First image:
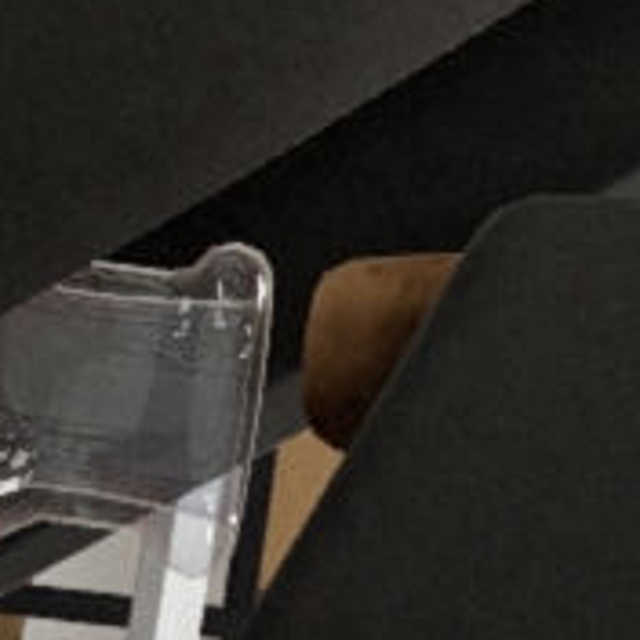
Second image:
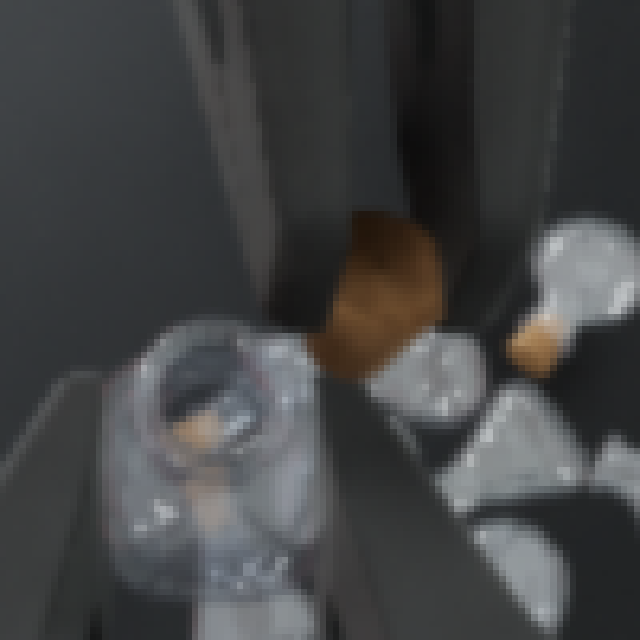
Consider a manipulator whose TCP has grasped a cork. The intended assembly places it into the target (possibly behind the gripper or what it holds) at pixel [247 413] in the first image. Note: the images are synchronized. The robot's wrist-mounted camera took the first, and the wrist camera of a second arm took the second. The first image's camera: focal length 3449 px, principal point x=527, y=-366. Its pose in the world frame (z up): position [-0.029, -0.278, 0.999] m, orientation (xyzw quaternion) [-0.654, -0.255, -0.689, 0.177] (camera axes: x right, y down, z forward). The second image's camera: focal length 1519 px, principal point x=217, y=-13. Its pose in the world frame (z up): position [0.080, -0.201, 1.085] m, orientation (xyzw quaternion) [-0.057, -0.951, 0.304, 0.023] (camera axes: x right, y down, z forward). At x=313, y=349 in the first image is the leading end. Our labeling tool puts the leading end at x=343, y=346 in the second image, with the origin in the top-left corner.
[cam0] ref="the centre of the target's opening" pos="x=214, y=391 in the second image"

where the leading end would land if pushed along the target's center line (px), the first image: x=246, y=341
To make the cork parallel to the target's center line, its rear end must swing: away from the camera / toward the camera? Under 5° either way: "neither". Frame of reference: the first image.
away
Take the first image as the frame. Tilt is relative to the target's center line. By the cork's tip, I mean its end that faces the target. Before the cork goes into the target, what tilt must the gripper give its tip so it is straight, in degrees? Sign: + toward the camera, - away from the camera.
+14.0°
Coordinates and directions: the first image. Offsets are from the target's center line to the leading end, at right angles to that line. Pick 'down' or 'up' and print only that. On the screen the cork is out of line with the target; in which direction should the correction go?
down
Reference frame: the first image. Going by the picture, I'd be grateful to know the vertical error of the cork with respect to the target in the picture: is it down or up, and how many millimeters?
Up, 2.2 mm
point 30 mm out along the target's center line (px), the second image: x=218, y=151
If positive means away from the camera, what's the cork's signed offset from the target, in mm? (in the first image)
-7.8 mm
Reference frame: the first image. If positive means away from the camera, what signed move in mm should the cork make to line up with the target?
+7.8 mm
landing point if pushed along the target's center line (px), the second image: x=340, y=359
